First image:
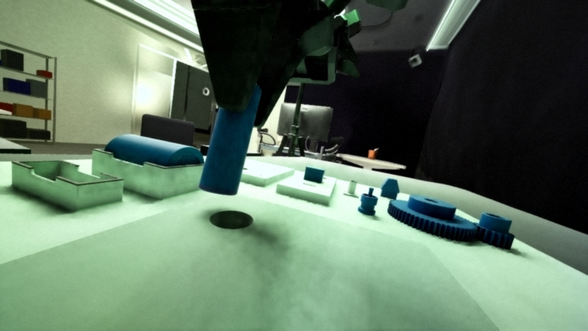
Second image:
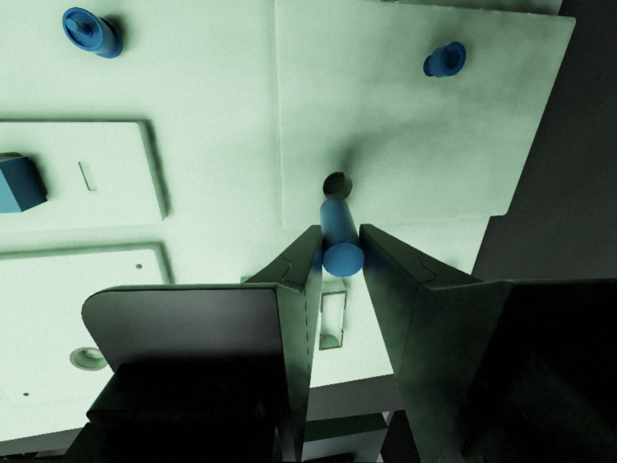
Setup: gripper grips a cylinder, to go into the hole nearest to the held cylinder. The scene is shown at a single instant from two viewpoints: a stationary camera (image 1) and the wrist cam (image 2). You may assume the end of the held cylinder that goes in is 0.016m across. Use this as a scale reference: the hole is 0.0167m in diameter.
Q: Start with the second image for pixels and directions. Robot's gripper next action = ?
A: Swing the cylinder's tail end 12 degrees right, pivoting on its leading end. Shift the cylinder 3.8 mm right and 10.9 mm up in the image. Then slide it straight in.
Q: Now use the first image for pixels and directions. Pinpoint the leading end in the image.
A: (218, 191)
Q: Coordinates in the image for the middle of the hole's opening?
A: (232, 218)
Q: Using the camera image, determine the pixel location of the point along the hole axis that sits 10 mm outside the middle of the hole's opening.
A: (235, 195)
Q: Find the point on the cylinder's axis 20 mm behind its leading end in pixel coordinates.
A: (229, 147)
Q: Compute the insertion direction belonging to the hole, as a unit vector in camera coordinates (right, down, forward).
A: [-0.17, 0.98, 0.12]
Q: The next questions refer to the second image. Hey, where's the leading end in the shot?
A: (334, 211)
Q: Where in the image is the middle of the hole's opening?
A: (337, 187)
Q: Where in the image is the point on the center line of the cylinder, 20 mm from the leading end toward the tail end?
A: (337, 226)
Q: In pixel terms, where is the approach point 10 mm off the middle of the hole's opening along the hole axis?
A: (343, 192)
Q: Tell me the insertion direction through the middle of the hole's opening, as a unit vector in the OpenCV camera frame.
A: [-0.18, -0.42, 0.89]
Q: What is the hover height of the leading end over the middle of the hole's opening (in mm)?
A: 8.1
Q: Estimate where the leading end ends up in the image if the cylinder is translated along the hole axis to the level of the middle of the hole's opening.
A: (330, 206)
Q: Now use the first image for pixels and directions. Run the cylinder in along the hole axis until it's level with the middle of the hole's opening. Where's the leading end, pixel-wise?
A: (216, 209)
